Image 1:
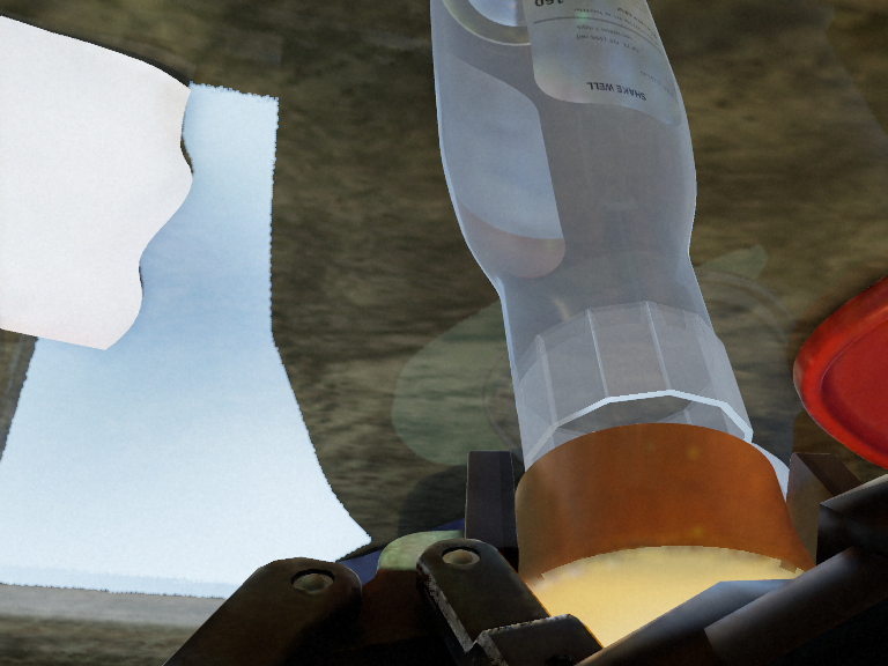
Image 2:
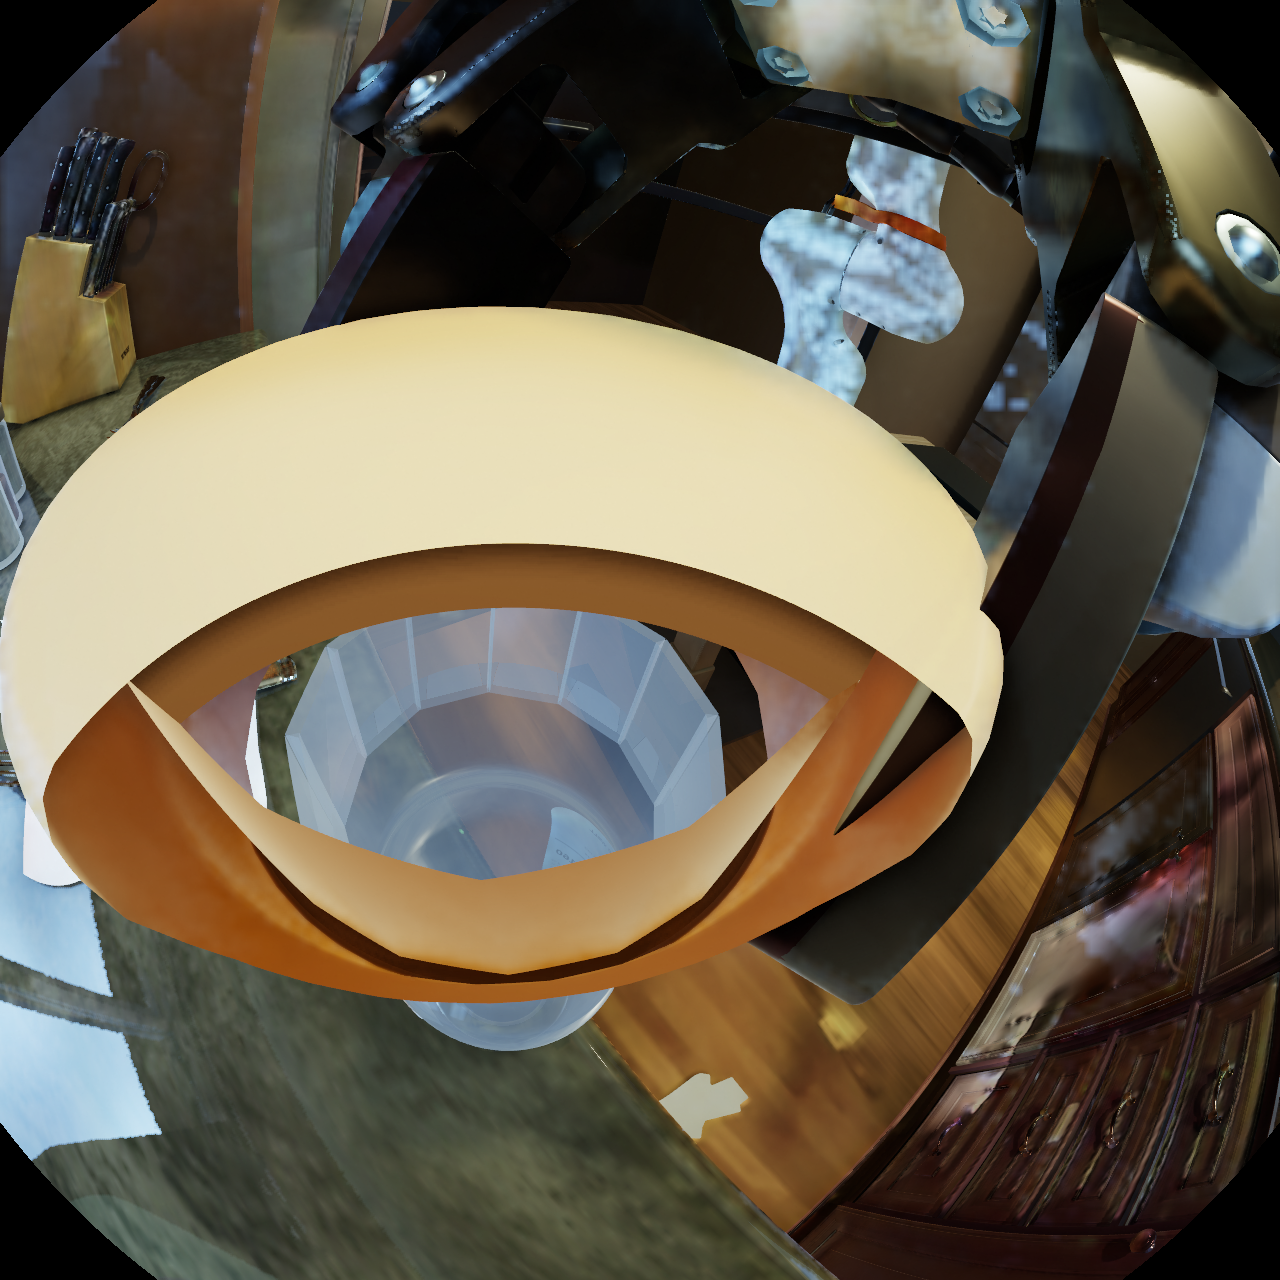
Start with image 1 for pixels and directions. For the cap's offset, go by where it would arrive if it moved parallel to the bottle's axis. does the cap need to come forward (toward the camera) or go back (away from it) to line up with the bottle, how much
forward, 2 mm
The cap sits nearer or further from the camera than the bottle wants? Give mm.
Further, 2 mm.
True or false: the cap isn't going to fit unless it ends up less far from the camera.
True
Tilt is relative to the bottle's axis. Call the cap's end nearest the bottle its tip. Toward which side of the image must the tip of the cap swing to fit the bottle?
Left
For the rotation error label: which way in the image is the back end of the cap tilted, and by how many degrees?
Left, 5°
